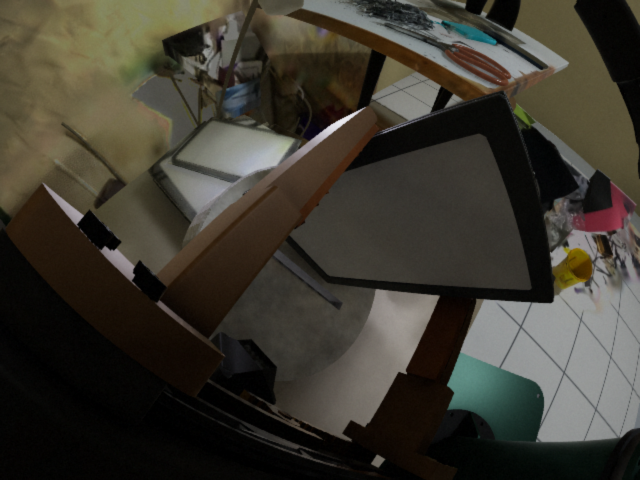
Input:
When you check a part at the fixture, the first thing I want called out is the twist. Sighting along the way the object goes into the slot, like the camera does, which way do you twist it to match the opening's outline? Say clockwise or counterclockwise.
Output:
counterclockwise
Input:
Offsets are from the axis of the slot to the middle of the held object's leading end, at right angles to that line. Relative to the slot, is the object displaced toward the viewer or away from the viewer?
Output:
Toward the viewer
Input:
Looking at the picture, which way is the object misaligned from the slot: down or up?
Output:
Up
